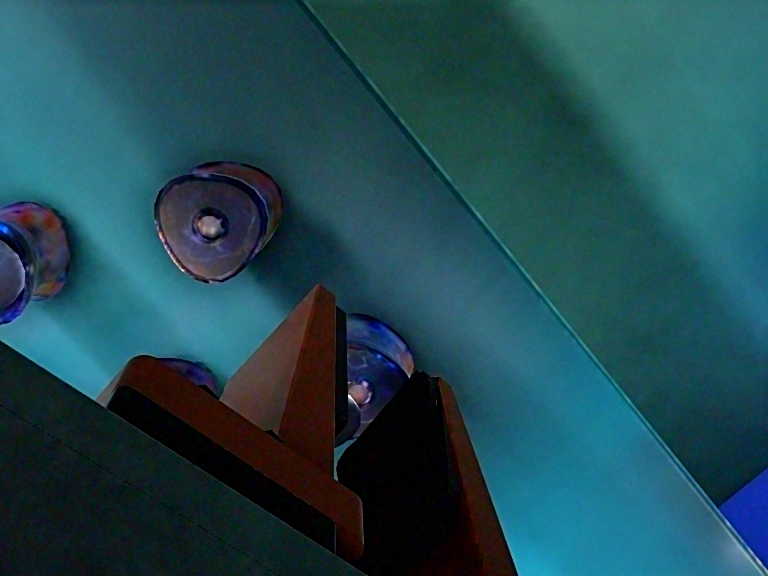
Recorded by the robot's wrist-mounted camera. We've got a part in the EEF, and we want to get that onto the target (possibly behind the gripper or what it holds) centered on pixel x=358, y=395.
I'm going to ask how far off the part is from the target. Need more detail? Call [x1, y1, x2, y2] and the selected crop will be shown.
[110, 226, 460, 576]
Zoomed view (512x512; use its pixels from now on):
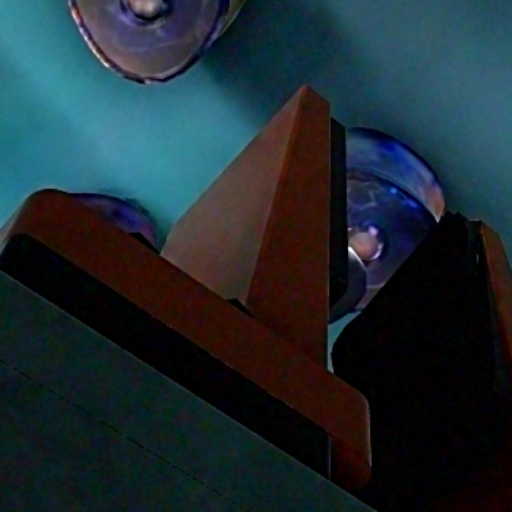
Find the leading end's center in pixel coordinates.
(292, 274)
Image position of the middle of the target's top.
(363, 247)
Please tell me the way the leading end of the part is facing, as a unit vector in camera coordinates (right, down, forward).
[0.12, -0.55, 0.83]
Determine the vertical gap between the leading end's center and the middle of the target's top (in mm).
13.7
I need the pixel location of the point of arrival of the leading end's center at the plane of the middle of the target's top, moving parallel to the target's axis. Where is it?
(303, 233)
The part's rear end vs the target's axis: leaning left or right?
Left
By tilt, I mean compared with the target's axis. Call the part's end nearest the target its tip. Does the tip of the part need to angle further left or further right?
Further left
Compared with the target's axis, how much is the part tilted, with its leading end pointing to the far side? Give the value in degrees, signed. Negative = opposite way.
-18
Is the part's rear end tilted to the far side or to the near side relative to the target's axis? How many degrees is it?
18° to the far side
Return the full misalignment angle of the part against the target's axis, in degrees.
18
